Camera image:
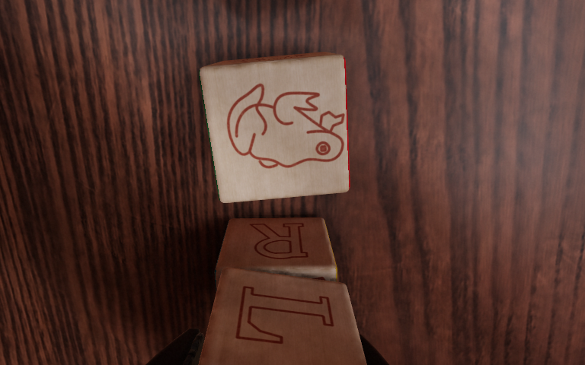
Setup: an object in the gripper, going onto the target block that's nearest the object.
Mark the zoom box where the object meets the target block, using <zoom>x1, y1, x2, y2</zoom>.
<zoom>130, 115, 380, 365</zoom>
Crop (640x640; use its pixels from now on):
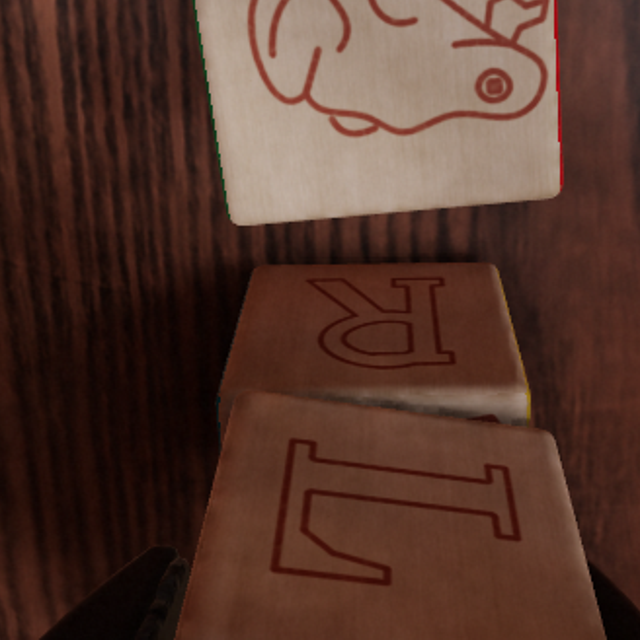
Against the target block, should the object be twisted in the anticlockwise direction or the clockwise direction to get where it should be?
anticlockwise
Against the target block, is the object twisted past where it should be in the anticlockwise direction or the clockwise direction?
clockwise
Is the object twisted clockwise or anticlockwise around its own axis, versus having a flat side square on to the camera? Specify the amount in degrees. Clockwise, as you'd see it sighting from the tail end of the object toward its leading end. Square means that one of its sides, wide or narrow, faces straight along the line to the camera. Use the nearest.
Clockwise, 8.5°
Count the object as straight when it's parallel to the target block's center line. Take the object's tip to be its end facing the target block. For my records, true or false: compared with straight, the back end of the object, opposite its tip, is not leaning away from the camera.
False
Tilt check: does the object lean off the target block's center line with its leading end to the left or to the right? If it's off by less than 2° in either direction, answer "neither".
neither
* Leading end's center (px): (372, 530)
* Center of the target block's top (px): (375, 526)
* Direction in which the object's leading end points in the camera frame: [-0.03, -0.36, 0.93]
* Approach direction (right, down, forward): [-0.03, -0.34, 0.94]
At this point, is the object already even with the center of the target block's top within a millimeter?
Yes
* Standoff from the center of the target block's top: 0.4 mm
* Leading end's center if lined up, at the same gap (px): (375, 529)
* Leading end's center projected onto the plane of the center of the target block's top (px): (372, 527)
